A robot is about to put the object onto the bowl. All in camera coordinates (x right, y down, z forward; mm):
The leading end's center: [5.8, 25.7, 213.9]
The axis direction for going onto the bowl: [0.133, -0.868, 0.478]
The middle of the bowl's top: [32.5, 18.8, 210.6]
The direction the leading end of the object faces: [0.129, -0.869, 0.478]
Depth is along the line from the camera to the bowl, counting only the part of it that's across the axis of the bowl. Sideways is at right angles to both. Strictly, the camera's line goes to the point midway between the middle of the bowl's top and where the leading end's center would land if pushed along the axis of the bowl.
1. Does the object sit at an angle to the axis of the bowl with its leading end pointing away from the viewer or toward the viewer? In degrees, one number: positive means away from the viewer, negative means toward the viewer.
0
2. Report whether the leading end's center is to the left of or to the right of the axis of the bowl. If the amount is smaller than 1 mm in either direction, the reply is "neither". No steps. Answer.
Left
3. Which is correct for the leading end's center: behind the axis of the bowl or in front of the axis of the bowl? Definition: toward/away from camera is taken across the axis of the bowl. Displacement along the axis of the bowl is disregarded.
Behind
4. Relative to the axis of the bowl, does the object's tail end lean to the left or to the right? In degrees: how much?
0°
